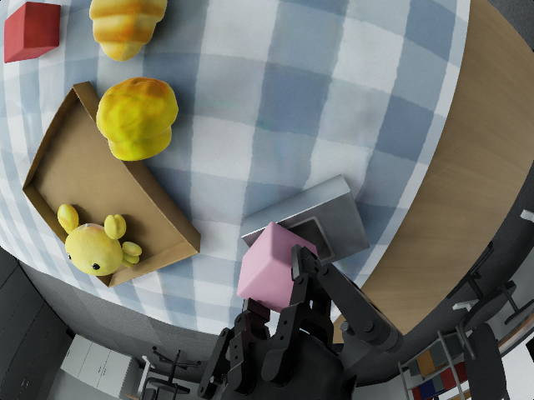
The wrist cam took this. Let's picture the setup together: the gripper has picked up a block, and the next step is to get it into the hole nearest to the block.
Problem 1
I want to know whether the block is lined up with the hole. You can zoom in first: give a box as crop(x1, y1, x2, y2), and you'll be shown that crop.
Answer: crop(140, 160, 360, 380)
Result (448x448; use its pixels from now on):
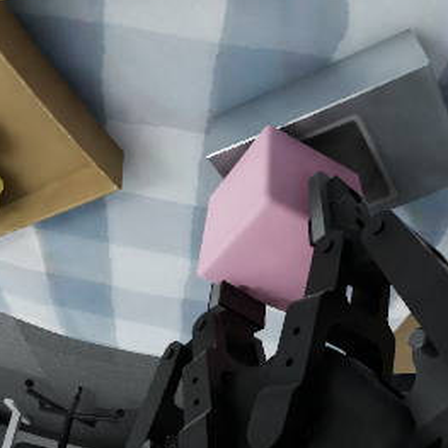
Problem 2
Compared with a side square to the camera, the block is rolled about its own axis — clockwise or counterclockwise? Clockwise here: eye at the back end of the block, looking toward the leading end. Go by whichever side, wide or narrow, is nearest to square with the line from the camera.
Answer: clockwise
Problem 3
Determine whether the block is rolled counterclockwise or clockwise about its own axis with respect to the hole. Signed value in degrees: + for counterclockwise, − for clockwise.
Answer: +28
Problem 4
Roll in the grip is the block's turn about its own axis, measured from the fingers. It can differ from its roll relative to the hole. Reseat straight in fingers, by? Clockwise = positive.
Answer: +10°
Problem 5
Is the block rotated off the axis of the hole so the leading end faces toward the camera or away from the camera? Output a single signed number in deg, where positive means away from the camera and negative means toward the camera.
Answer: +6
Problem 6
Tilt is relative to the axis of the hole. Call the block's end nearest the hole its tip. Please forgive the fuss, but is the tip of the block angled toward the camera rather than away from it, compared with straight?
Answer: No
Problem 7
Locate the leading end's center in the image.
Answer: (283, 186)
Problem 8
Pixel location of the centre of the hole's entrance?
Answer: (323, 180)
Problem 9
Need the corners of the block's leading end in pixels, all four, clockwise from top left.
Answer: (268, 121), (359, 173), (295, 239), (209, 196)
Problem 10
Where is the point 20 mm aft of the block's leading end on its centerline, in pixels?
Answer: (284, 215)
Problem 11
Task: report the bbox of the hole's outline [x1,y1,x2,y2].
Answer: [247, 119, 392, 229]
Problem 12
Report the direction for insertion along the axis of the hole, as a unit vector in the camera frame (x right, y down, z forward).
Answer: [0.03, -0.51, 0.86]
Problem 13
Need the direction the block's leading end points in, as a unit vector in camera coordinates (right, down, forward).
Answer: [0.03, -0.42, 0.90]
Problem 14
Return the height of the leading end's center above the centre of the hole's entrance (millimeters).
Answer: 3.7 mm
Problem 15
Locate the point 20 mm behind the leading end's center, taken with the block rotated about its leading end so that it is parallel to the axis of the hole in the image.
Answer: (284, 219)
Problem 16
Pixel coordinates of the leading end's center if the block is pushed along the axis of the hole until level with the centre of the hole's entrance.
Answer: (283, 180)
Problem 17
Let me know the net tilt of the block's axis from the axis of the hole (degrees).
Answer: 6°
